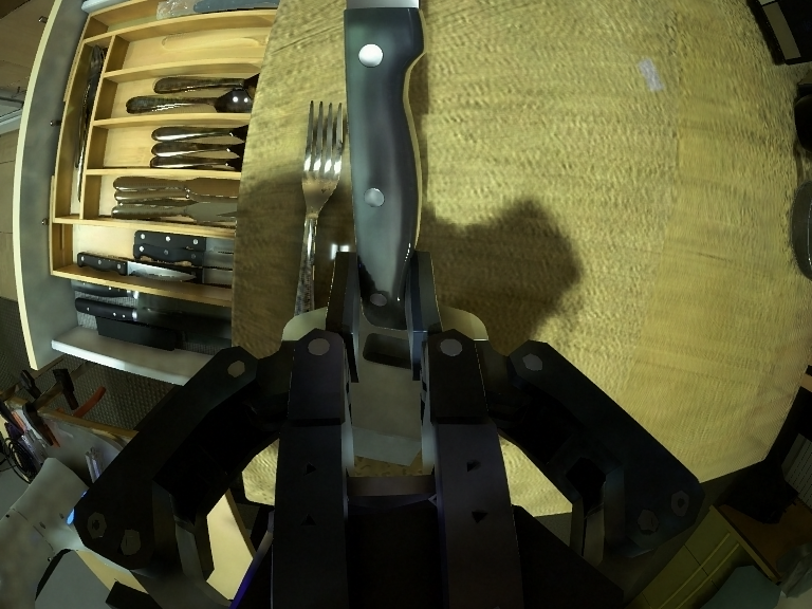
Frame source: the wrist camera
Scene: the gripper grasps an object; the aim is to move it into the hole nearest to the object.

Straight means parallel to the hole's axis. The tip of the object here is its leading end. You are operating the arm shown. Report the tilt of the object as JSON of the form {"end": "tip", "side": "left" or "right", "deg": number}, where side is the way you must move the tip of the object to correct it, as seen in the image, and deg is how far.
{"end": "tip", "side": "left", "deg": 8}

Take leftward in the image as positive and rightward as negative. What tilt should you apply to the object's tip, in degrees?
8°

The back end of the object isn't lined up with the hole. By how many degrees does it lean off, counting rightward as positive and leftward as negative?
-8°

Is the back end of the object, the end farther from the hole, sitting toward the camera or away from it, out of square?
Away from it

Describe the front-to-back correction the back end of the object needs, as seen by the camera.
Leaning toward the camera

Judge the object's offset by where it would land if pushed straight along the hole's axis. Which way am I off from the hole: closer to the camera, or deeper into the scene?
Closer to the camera.

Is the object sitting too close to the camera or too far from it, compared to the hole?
Too close

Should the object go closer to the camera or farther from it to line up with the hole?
Farther

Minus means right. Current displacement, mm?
2.4 mm
